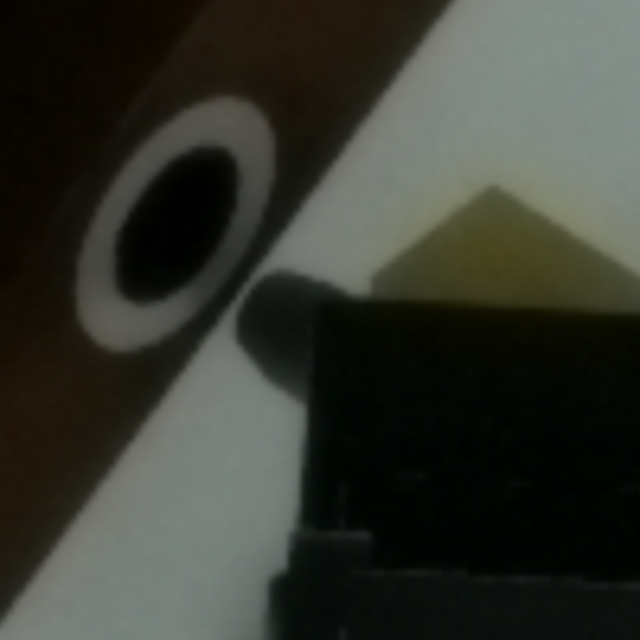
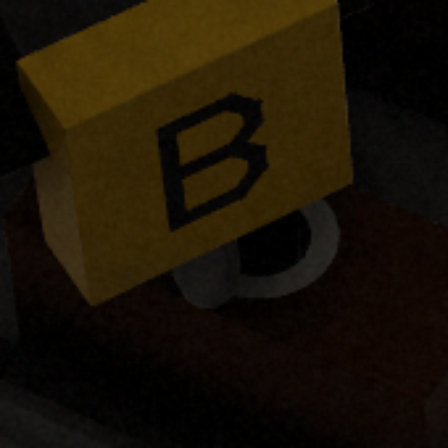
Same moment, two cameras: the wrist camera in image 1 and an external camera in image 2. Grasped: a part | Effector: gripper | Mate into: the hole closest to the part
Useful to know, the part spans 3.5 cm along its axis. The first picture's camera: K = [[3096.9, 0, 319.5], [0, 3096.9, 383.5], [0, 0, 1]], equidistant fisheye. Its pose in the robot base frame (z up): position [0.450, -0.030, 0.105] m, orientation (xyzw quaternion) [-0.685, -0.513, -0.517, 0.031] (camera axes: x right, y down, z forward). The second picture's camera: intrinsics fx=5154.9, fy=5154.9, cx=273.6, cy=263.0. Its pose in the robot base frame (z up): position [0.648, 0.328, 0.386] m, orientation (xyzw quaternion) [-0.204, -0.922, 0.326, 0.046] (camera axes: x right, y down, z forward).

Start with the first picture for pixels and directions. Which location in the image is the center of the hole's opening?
(176, 226)

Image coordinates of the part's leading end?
(260, 305)

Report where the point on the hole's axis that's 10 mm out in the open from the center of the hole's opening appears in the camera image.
(327, 323)

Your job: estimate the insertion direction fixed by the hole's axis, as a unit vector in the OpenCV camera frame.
[-0.74, -0.49, 0.46]

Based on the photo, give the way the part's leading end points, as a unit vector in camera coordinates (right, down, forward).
[-0.73, -0.50, 0.46]

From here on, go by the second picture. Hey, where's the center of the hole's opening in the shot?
(260, 237)

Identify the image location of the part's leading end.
(209, 290)

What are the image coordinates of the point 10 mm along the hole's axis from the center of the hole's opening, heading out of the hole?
(254, 166)

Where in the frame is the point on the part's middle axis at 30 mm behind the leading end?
(181, 69)

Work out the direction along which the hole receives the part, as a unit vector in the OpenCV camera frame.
[0.05, 0.62, 0.78]

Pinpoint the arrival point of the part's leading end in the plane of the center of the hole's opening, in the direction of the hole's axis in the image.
(210, 301)

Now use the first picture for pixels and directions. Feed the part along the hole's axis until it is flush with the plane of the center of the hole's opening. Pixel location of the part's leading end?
(237, 289)

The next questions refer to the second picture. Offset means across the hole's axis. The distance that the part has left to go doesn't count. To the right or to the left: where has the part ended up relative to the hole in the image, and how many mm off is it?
To the left, 5.0 mm

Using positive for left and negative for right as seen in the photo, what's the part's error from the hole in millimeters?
+5.0 mm

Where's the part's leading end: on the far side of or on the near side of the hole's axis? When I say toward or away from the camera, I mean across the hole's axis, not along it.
Near side

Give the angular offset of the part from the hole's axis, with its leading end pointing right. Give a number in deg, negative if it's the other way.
1.0
